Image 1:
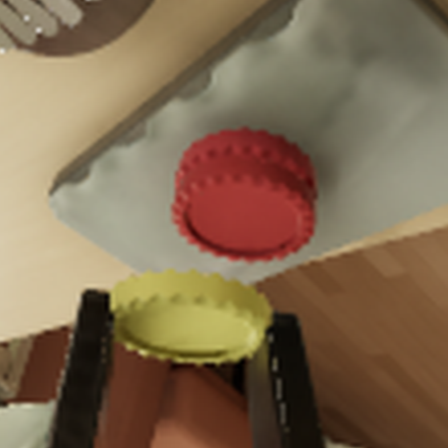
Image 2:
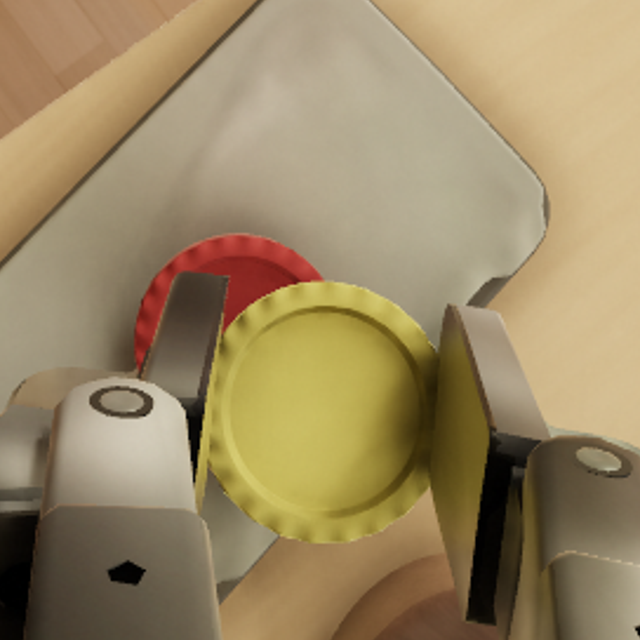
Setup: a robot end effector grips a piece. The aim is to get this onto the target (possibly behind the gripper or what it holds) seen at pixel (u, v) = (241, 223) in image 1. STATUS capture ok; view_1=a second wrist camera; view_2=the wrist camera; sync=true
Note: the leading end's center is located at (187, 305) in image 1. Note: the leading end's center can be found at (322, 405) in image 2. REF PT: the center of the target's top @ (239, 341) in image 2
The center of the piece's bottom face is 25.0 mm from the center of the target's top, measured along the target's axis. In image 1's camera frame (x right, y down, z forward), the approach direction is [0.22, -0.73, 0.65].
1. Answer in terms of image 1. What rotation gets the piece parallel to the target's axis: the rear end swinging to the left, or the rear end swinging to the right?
left
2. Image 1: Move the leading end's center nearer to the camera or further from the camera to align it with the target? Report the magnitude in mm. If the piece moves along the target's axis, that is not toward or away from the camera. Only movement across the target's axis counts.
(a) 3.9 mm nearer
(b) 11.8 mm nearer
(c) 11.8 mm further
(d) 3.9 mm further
d
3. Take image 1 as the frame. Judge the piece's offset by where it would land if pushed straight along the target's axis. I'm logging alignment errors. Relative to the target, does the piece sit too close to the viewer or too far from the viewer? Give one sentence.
It sits too close to the viewer.
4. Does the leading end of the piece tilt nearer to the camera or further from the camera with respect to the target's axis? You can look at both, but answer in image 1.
nearer
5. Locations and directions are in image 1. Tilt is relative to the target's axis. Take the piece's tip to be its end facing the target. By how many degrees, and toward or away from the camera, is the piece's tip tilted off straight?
5 degrees, toward the camera.
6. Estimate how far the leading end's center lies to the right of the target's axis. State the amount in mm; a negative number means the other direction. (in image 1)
-9.1
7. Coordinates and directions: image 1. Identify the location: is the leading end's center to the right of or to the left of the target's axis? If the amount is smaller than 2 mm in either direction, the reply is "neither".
left
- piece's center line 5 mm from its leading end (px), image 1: (186, 329)
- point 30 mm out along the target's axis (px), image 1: (230, 346)
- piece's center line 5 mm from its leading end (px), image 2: (324, 409)
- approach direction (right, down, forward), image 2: [-0.10, 0.07, 0.99]
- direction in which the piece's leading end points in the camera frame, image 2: [-0.01, 0.17, 0.99]
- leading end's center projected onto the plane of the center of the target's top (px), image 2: (297, 370)
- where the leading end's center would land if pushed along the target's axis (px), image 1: (201, 207)
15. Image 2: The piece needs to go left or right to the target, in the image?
Left
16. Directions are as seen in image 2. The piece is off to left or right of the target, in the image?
Right
